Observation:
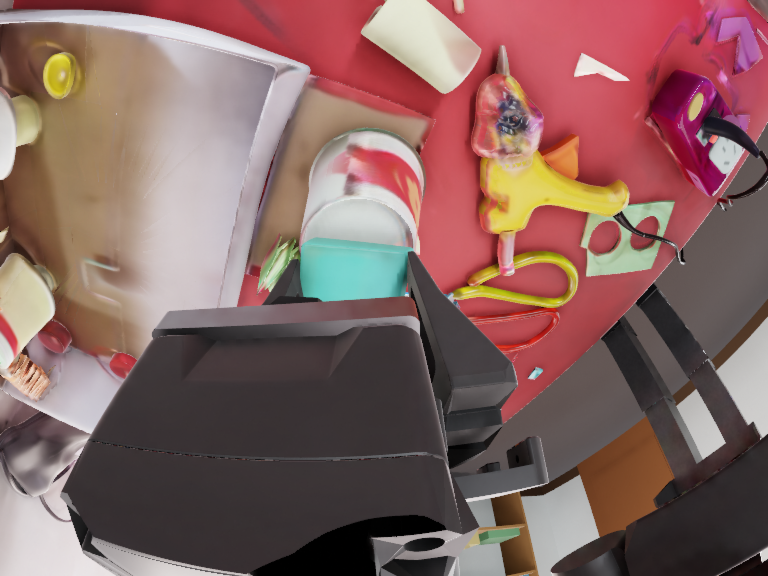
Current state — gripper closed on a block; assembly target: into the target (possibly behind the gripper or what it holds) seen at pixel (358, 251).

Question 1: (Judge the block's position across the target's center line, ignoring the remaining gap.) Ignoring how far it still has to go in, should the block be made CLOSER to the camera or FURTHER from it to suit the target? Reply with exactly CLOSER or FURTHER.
CLOSER
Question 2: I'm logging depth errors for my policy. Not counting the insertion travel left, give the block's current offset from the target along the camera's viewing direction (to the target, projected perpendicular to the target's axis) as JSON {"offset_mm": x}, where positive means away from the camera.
{"offset_mm": 14}
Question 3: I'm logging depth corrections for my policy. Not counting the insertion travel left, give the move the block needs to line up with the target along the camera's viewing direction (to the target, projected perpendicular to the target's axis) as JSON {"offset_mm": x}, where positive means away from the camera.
{"offset_mm": -14}
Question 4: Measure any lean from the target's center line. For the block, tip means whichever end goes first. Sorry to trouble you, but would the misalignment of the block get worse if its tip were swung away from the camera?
Yes
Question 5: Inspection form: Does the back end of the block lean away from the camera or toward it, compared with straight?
The back end leans 7° toward the camera.
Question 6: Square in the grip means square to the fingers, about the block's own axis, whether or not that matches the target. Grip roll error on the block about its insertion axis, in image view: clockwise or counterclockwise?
clockwise
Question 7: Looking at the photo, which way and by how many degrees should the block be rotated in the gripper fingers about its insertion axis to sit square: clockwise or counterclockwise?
counterclockwise, 11°
